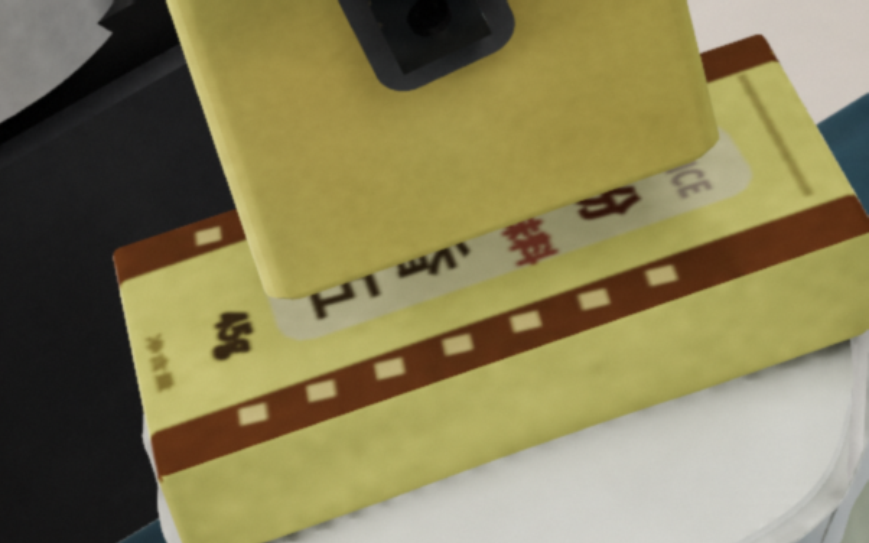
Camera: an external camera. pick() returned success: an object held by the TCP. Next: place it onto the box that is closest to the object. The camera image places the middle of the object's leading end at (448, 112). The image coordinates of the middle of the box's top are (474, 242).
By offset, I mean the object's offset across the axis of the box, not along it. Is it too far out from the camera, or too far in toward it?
Too far out from the camera, 10.4 mm.
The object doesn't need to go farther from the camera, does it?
No, it doesn't.
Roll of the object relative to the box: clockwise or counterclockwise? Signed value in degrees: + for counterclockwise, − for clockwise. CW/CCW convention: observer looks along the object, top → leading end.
1
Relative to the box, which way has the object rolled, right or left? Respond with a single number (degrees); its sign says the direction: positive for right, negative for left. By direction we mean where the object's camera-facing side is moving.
1
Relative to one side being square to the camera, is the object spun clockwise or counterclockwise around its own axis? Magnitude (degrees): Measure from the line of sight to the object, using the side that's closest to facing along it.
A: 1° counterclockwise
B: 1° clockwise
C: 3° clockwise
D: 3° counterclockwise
D
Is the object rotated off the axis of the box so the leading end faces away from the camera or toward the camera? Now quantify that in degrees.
0°
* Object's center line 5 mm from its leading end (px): (441, 89)
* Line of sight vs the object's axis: 54°
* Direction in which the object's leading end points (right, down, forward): [0.25, 0.74, 0.63]
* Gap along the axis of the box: 19.3 mm
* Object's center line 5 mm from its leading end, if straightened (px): (441, 89)
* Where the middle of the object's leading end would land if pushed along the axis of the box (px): (475, 202)
